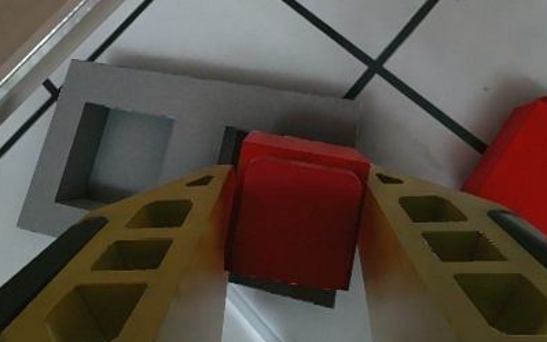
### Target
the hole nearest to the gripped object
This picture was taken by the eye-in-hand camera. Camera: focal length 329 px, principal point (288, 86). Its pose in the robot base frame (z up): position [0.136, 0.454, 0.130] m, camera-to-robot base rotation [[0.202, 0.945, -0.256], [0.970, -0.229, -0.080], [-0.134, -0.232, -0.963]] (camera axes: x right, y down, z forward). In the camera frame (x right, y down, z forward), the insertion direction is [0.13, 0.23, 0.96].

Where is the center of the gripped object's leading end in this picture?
(293, 191)
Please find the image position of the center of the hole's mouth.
(266, 190)
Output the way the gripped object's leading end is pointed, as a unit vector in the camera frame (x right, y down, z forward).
[-0.01, 0.00, 1.00]
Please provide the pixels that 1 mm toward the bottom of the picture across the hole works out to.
3.2
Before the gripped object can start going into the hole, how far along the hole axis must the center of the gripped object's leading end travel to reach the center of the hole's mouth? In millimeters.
Hard to tell from nearly end-on: about 3 to 15 mm. A side view would help.
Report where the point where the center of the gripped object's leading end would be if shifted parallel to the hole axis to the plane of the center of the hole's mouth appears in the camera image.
(296, 189)
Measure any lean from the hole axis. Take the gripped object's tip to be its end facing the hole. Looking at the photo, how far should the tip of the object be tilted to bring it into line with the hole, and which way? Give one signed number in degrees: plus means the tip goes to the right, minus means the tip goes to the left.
8°
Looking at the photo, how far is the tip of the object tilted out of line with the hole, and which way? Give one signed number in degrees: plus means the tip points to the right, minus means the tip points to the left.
-8°
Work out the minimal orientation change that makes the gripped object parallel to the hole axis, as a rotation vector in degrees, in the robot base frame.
[5, -15, 0]
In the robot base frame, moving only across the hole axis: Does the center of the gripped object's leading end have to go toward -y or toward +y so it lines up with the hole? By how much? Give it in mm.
9.7 mm -y
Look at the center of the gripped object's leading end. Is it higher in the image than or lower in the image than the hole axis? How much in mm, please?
0.3 mm higher
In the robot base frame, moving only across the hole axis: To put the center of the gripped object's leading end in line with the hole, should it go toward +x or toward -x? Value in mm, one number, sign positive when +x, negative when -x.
-1.8
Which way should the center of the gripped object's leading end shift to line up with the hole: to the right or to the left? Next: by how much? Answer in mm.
9.8 mm left
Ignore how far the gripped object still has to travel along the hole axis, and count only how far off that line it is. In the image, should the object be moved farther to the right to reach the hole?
No
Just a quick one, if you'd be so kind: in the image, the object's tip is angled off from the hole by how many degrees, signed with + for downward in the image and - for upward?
-14°
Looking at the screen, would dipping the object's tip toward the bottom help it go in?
Yes
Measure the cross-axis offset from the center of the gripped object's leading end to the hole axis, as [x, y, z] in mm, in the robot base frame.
[-1.8, -9.7, 0.0]
